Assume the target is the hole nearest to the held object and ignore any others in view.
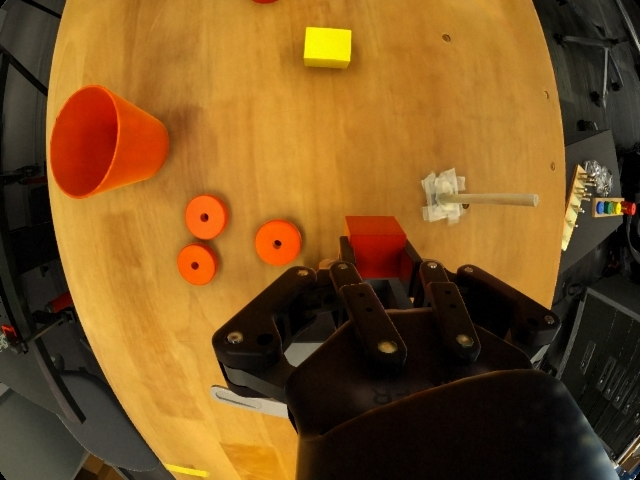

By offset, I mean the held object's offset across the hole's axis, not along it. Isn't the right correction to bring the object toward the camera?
Yes
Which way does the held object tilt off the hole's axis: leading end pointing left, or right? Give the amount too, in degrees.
0.1° right
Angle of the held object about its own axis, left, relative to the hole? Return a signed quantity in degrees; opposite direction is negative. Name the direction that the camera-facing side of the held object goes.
2.5
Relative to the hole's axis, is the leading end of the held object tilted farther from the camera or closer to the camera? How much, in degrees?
0.5° closer
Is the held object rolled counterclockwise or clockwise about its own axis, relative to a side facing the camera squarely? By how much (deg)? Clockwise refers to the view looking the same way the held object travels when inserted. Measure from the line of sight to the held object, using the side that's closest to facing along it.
11.7° counterclockwise
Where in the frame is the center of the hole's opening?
(367, 295)
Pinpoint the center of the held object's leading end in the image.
(371, 265)
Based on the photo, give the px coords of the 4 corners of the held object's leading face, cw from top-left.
(343, 253), (390, 253), (402, 278), (347, 279)
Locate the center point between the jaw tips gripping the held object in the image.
(372, 250)
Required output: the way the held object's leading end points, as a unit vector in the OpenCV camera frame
[0.01, 0.91, 0.42]
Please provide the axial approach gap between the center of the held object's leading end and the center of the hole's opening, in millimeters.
17.2
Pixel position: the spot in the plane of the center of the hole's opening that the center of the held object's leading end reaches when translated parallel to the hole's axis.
(368, 286)
